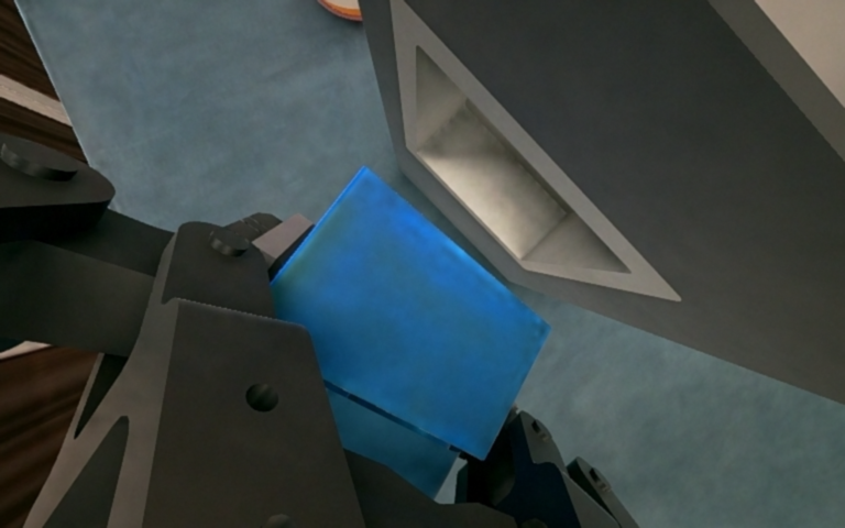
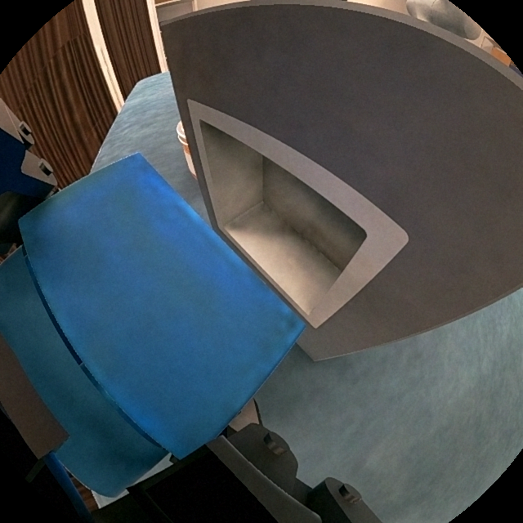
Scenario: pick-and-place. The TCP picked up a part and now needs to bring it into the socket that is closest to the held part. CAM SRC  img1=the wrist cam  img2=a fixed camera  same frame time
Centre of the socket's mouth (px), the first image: [488, 192]
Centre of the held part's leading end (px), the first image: [420, 259]
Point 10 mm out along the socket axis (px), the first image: [466, 214]
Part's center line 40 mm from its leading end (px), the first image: [348, 367]
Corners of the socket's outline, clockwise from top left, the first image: [415, 42], [634, 274], [520, 260], [416, 153]
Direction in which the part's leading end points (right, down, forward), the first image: [0.54, -0.81, 0.22]
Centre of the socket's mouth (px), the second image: [261, 228]
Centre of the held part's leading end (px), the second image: [191, 277]
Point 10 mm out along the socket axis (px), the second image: [240, 243]
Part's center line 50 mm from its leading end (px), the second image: [79, 373]
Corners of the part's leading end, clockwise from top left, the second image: [138, 150], [308, 326], [232, 349], [145, 254]
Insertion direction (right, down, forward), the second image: [0.76, -0.58, 0.30]
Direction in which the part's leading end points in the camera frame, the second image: [0.60, -0.55, 0.58]
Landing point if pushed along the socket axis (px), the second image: [261, 227]
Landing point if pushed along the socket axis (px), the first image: [488, 192]

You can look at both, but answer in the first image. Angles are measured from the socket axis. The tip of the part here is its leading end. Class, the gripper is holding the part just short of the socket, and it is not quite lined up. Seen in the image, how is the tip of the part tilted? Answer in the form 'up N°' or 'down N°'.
up 11°

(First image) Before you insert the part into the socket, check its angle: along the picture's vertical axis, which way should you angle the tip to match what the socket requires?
Down

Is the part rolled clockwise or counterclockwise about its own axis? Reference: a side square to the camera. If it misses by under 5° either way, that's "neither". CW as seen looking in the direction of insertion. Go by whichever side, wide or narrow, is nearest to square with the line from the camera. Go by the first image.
Clockwise

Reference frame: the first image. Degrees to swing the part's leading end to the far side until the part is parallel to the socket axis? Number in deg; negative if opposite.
-15

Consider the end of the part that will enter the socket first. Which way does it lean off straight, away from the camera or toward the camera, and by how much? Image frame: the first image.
Away from the camera, 15°

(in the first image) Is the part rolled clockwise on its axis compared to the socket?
Yes

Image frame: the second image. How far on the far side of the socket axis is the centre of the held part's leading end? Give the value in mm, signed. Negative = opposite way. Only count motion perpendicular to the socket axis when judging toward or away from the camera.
0
